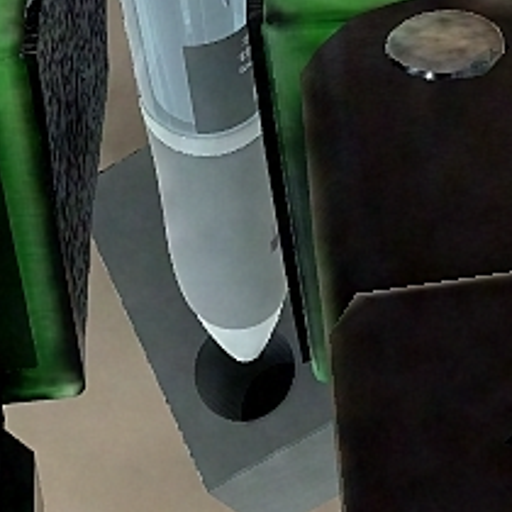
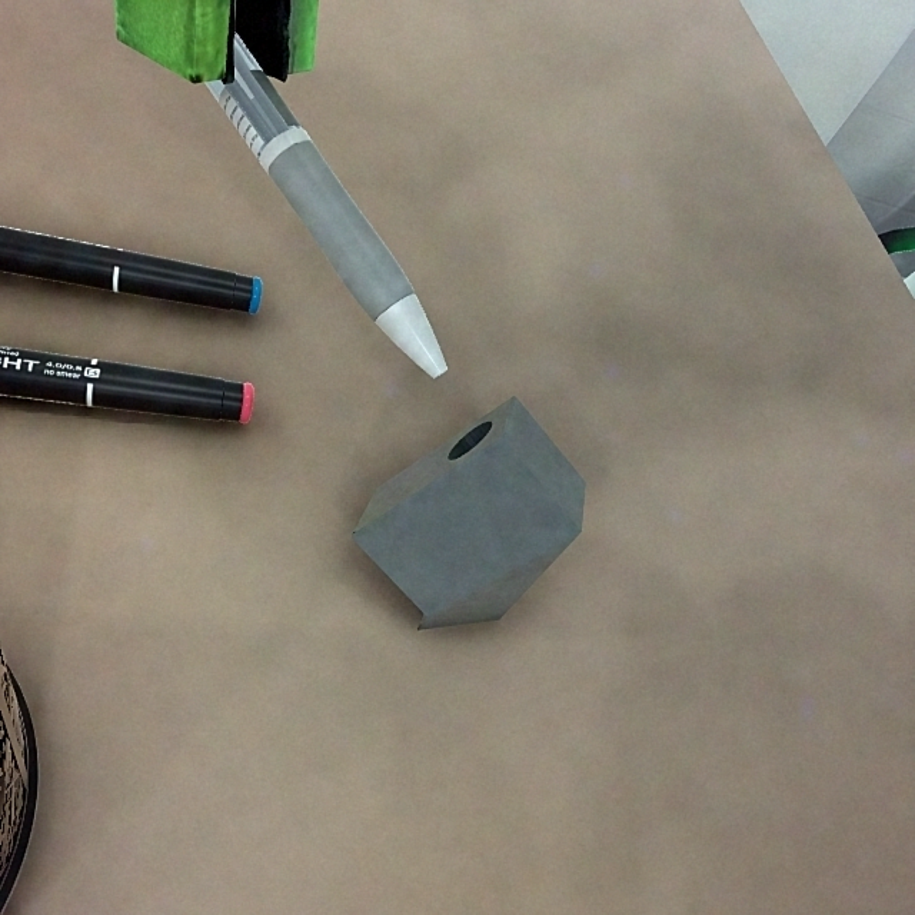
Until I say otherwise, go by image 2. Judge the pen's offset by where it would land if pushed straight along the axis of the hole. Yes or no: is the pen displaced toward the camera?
No
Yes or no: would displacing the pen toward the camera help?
Yes
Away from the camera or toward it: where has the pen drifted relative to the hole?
Away from it
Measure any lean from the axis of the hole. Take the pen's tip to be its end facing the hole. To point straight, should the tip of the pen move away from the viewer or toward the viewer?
away
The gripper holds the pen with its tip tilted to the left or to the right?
The tip is tilted to the left.
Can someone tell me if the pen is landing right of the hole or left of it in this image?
It's landing right of it.
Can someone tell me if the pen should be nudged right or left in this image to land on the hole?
It should be nudged left.
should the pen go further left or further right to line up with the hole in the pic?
further left
